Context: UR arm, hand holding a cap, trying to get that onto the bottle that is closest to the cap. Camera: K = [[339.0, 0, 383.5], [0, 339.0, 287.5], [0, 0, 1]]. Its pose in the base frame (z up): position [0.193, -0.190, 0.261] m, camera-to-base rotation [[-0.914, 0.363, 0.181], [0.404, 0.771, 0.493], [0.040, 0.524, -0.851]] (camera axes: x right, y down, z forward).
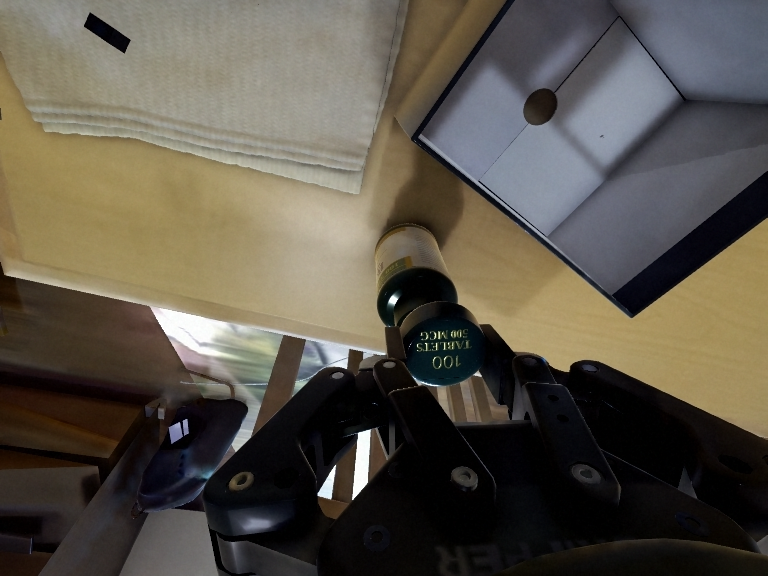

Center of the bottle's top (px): (423, 329)
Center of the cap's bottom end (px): (438, 335)
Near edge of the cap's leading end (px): (431, 301)
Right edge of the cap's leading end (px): (479, 326)
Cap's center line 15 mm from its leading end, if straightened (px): (444, 356)
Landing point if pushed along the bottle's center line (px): (432, 311)
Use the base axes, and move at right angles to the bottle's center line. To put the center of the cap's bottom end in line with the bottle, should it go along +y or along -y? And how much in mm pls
+y, 9.9 mm
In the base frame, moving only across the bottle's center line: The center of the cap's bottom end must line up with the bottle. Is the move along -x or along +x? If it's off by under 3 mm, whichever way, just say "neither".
+x
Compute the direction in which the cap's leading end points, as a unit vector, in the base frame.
[-0.01, 0.08, -1.00]
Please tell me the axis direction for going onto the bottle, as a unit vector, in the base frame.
[0.00, 0.00, -1.00]
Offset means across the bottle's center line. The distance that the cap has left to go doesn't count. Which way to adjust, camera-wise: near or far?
Far.
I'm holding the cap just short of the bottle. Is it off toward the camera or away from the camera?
It's off toward the camera.
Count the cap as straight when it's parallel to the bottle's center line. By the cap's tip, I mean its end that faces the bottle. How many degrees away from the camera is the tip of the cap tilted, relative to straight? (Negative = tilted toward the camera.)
4°
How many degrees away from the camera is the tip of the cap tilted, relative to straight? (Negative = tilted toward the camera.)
4°
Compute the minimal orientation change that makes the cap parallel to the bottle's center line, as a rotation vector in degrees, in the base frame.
[-5, 0, 0]
